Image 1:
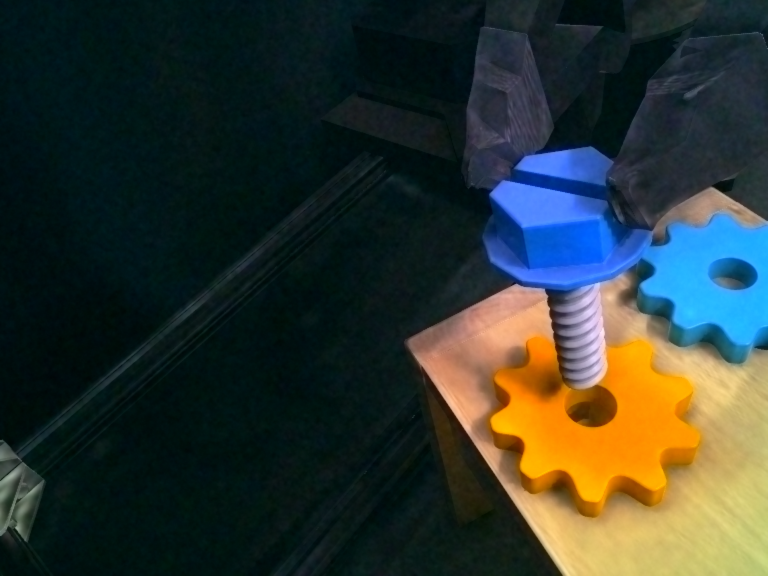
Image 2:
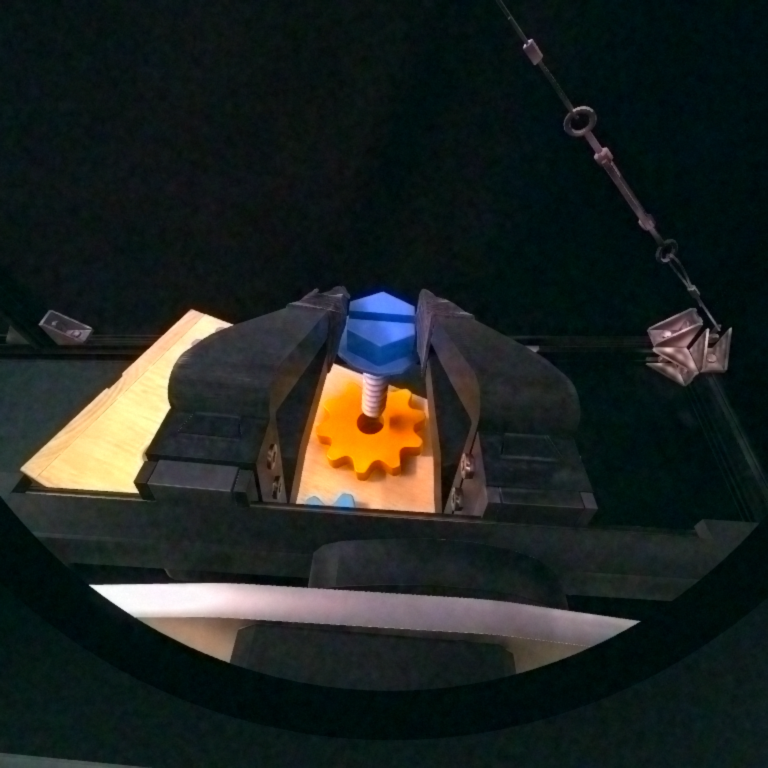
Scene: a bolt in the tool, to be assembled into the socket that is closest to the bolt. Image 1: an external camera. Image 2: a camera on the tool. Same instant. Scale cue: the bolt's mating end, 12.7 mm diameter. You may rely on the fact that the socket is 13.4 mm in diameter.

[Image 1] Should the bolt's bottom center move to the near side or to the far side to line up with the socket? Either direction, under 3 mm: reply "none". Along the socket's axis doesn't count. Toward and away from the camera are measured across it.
none
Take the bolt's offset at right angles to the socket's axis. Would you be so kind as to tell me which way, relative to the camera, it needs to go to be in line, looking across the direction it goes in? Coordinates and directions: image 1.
Toward the camera
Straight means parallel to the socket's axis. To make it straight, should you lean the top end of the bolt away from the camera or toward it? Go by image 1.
toward
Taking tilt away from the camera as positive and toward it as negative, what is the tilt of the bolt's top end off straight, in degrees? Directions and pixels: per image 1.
+3°
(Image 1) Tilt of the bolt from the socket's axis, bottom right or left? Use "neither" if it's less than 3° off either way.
Right
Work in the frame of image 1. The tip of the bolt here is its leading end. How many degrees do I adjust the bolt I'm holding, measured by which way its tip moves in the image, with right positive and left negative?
-6°
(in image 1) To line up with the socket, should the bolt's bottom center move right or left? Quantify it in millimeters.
Right, 2.3 mm
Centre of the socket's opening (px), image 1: [590, 404]
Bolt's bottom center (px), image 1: [582, 375]
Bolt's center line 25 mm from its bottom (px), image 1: [573, 307]
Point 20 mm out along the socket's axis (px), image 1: [593, 360]
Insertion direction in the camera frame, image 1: [0.19, 0.67, 0.71]
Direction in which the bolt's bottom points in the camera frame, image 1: [0.29, 0.71, 0.64]
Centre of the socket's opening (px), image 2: [370, 422]
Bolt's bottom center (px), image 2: [373, 407]
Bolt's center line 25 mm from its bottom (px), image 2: [376, 375]
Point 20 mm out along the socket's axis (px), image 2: [367, 399]
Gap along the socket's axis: 12.4 mm
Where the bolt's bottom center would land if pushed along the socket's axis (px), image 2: [375, 421]
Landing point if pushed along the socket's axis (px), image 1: [581, 401]
